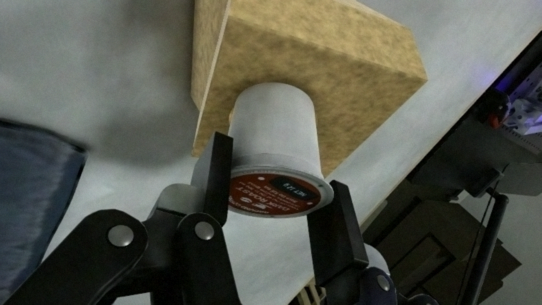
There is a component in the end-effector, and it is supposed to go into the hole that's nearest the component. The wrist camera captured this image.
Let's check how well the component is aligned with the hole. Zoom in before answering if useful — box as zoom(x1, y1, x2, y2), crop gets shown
zoom(140, 0, 410, 270)
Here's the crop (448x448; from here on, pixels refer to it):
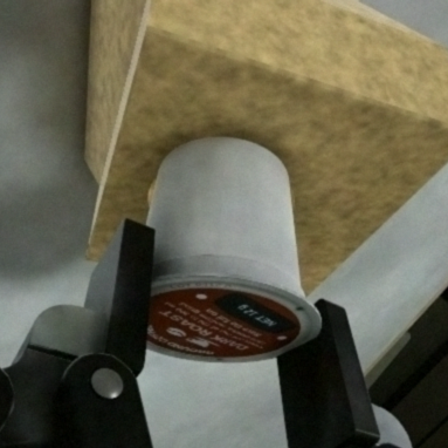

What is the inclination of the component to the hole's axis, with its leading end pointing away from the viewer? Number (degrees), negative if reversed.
-2

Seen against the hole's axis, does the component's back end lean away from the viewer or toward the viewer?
Away

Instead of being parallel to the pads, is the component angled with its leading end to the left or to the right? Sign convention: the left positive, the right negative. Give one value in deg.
+4

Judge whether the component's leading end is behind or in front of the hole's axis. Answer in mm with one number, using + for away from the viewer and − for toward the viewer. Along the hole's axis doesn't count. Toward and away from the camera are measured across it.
-13.1

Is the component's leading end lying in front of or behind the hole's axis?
In front

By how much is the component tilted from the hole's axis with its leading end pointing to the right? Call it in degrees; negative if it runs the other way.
+1

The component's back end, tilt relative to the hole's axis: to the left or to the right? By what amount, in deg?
Left, 1 deg

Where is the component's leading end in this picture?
[223, 180]

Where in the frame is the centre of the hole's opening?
[221, 205]

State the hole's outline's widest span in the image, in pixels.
147 px

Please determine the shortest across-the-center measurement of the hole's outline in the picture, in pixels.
92 px

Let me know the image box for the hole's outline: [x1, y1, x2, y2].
[147, 153, 294, 246]

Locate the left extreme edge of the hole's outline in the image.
[148, 203]

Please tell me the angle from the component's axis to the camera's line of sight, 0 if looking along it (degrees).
51 deg

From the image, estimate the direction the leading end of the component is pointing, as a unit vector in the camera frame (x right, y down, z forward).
[0.05, -0.85, 0.52]

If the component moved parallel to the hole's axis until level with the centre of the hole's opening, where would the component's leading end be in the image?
[223, 176]

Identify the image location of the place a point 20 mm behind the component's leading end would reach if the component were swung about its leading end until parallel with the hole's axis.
[221, 238]

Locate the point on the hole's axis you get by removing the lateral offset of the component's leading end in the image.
[221, 209]
